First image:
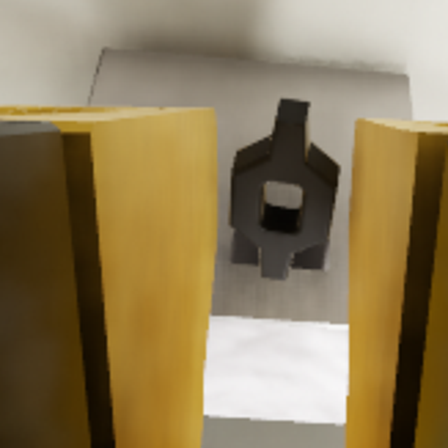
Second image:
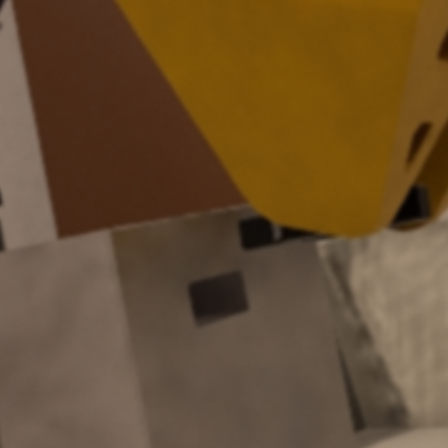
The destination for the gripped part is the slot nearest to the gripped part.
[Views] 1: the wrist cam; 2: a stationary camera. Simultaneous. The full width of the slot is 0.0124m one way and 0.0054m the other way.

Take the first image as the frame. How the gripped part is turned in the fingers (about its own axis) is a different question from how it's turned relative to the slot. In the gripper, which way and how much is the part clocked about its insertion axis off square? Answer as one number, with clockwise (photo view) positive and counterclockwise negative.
6°
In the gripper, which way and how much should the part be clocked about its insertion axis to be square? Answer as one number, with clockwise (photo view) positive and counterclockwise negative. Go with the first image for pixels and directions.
-6°
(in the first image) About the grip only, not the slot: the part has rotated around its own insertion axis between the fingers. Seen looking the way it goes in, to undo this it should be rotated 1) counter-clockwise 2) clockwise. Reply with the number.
1
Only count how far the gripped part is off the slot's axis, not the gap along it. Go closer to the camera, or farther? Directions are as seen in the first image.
Farther.
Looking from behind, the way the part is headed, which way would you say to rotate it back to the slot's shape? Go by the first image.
Counterclockwise.
